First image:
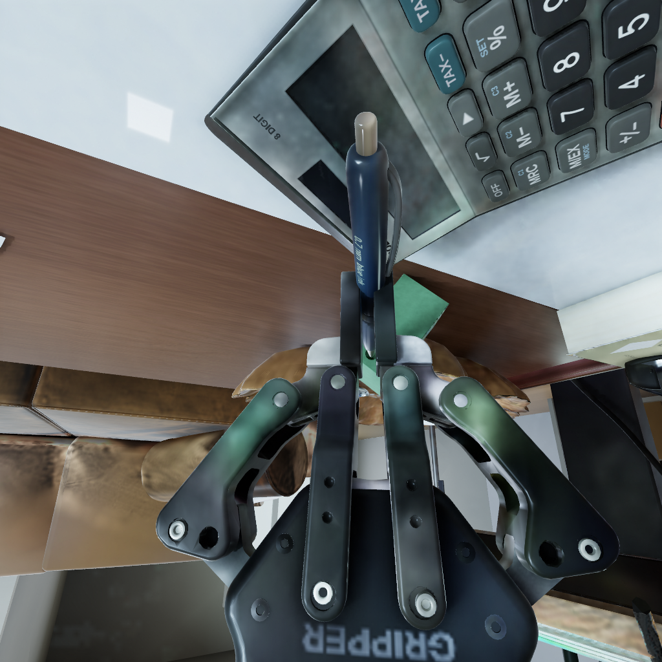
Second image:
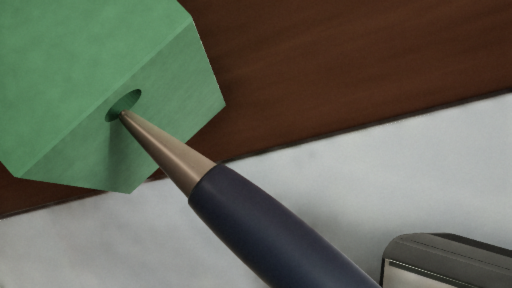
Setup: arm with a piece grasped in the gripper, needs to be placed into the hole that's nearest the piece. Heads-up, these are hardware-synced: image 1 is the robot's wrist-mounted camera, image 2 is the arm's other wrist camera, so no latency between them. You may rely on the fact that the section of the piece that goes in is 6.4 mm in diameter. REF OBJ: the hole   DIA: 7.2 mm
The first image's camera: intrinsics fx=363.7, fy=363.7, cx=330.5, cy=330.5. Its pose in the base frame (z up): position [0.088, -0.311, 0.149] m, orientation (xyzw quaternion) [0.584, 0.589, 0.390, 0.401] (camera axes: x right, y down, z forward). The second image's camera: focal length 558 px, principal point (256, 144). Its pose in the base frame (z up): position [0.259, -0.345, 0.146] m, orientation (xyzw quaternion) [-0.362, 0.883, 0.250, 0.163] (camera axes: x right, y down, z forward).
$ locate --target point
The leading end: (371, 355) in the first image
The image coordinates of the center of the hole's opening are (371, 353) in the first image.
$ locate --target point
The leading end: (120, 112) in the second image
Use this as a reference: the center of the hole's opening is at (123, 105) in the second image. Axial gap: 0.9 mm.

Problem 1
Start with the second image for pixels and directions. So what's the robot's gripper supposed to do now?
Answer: Swing the piece's back end 6° left, pivoting on its leading end. Move the piece 0.9 mm right and 1.3 mm to the far side. Then push it straight in.
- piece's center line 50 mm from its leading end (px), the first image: (371, 316)
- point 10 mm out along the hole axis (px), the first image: (373, 348)
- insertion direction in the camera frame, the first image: [0.00, 0.38, 0.93]
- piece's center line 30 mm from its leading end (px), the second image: (271, 243)
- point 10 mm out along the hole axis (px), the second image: (166, 152)
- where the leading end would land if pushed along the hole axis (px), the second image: (116, 107)
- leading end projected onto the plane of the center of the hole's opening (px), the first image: (371, 356)
